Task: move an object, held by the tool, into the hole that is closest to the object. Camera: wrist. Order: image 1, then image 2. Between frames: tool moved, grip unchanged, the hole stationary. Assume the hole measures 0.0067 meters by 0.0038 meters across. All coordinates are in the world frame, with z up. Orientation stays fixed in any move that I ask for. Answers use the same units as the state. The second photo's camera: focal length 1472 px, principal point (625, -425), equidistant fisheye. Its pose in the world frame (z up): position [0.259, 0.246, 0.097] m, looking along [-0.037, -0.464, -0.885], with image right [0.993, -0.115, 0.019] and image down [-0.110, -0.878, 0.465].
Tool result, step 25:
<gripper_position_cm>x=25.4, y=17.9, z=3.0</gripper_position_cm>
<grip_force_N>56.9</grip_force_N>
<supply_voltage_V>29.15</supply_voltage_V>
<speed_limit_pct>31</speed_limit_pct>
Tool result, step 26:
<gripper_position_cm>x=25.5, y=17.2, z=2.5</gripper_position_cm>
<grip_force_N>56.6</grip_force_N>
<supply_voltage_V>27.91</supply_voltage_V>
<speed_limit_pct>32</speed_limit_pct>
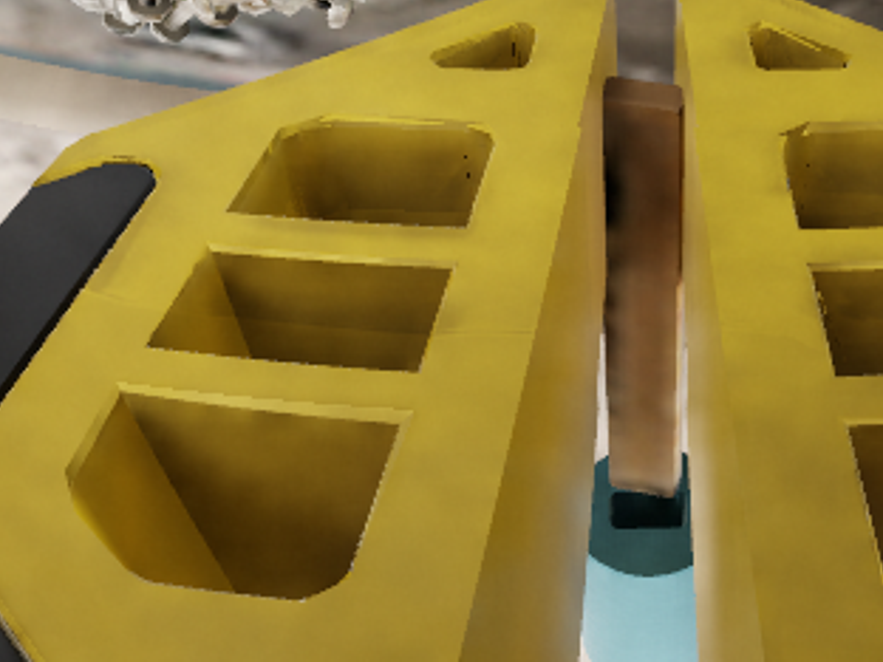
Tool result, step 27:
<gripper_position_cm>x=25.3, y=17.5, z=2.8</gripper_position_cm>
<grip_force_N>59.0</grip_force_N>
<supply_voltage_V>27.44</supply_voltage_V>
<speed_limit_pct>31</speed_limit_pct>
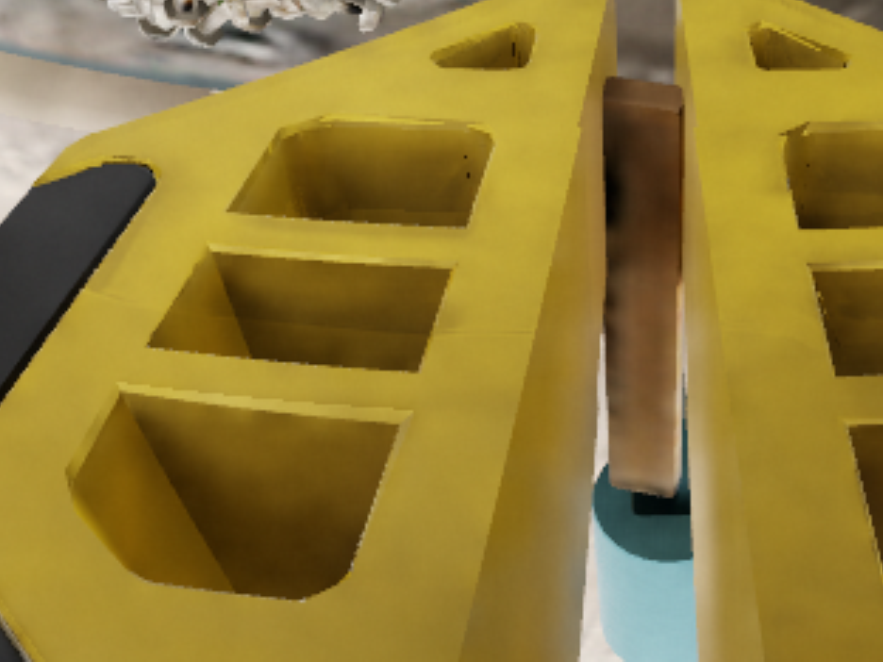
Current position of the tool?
x=25.3, y=17.5, z=2.8
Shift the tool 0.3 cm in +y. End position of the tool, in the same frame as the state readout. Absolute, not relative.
x=25.3, y=17.8, z=2.8
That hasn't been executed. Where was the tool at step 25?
x=25.4, y=17.9, z=3.0
